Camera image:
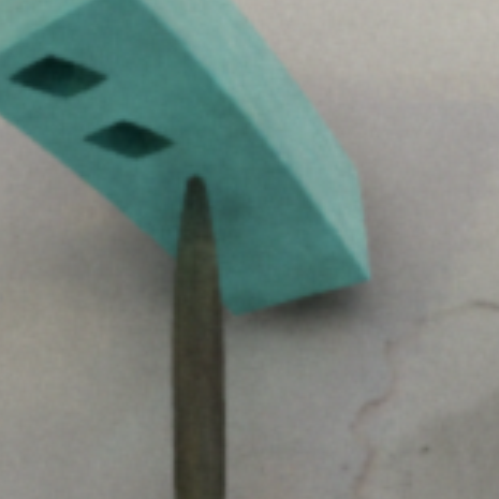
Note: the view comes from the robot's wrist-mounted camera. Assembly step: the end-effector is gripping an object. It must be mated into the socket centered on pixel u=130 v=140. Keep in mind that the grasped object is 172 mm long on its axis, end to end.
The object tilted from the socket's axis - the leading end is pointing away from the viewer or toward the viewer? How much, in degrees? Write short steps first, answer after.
If it were straight, the object would be seen about 43° from end-on
It's seen about 38° from end-on
Its back end leans 43 - 38 = 5° toward the viewer, so its leading end points away from the viewer
Final answer: away, 5°
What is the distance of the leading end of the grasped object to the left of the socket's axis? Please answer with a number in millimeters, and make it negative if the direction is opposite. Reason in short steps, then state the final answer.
Leading end at (195,178), socket at (130,140)
Gap along the axis ≈ 2.7 mm
Pushed straight in, it lands at (195,167)
Its miss has a component of 67.3 px to the right
Scale that way ≈ 6.5 px/mm
Offset = 67.3 / 6.5 = 10.4 mm
Final answer: -10.4
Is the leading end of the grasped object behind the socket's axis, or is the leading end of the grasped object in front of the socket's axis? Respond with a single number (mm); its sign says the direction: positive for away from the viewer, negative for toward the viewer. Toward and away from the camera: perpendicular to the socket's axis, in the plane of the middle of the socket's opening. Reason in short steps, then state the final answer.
Leading end at (195,178), socket at (130,140)
Gap along the axis ≈ 2.7 mm
Pushed straight in, it lands at (195,167)
Its miss has a component of 26.1 px away from the viewer
Scale that way ≈ 4.19 px/mm
Offset = 26.1 / 4.19 = 6.2 mm
Final answer: 6.2
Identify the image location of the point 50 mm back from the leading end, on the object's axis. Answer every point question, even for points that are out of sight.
(197,407)
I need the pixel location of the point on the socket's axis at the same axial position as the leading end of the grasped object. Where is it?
(129,150)
